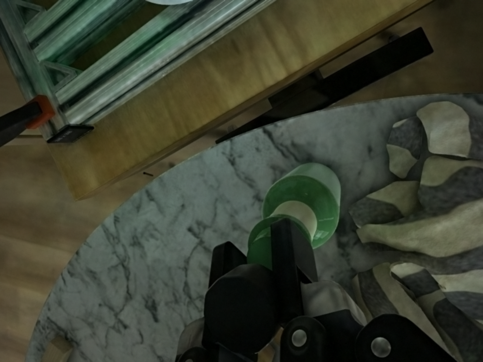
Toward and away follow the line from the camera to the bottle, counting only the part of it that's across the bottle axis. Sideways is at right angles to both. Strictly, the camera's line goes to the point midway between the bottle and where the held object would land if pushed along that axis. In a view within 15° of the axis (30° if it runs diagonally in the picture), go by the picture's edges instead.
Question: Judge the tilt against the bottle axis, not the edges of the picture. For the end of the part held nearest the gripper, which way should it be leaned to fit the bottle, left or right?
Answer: right
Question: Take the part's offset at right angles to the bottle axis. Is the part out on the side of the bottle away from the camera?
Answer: Yes
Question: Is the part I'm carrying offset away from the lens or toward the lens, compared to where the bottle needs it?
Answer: It's offset away from the lens.
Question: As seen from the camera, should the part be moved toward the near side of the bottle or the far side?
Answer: near
